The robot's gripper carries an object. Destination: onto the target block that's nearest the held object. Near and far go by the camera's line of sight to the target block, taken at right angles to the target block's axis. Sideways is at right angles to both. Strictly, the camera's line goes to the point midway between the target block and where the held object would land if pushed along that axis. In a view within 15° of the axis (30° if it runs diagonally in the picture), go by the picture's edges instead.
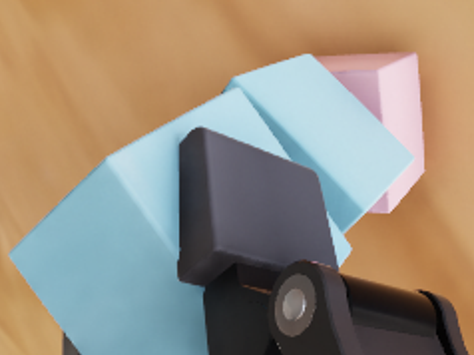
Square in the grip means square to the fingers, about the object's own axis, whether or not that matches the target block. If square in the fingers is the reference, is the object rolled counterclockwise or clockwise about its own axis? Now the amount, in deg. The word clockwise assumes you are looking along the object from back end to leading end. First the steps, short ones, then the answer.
Across its leading end, its midline runs from [178, 133] to [284, 282]
Square in the fingers, that would run from [171, 140] to [293, 277]
So it's rolled about 8° clockwise
=> 8° clockwise

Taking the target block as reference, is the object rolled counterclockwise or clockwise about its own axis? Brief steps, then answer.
Across its leading end, its midline runs from [178, 133] to [284, 282]
Matched to the target block, that would run from [167, 146] to [298, 272]
So it's rolled about 14° clockwise
=> Clockwise

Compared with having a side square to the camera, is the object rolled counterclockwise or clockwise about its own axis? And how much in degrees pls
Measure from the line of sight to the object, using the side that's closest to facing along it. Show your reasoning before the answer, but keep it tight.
Across its leading end, its midline runs from [178, 133] to [284, 282]
Square to the camera, that would run from [173, 138] to [291, 278]
So it's rolled about 6° clockwise
=> 6° clockwise

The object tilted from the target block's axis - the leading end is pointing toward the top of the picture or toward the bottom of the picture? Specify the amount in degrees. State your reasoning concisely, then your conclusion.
Leading end at [232, 208]
30 mm back along its center line: [116, 307]
If it were straight, that would be at [110, 291]
The difference has a component of 16.7 px toward the bottom of the picture
At about 7.86 px/mm, that's 16.7 / 7.86 = 2.1 mm
Its back end leans asin(2.1 / 30) = 4° that way, so its leading end points toward the top of the picture
=> 4° up
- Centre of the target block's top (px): [247, 201]
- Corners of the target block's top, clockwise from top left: [231, 74], [367, 211], [260, 311], [149, 193]
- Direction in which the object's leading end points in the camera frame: [0.50, -0.45, 0.74]
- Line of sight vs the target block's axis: 37°
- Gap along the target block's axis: 4.6 mm
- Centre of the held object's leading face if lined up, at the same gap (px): [233, 210]
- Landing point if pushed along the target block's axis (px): [246, 199]
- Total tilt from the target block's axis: 4°
